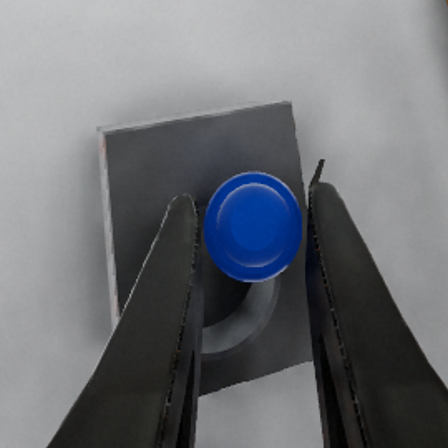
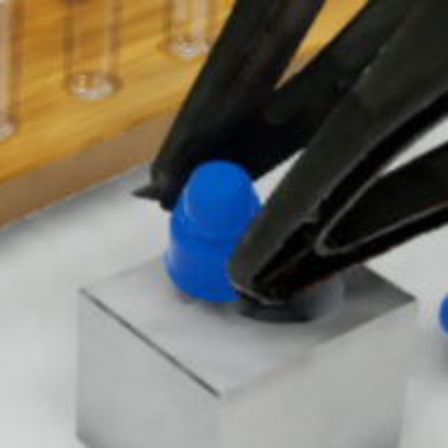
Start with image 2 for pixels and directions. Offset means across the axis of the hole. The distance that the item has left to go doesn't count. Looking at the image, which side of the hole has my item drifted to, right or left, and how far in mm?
Left, 10.2 mm
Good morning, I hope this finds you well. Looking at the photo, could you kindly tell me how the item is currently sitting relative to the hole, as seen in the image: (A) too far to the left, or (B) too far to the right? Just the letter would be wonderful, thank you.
A
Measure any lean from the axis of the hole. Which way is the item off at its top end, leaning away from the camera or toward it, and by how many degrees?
Toward the camera, 18°
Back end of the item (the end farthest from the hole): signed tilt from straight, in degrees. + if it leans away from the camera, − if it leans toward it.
-18°
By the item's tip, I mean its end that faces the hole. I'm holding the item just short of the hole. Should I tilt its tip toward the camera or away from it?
Toward the camera.
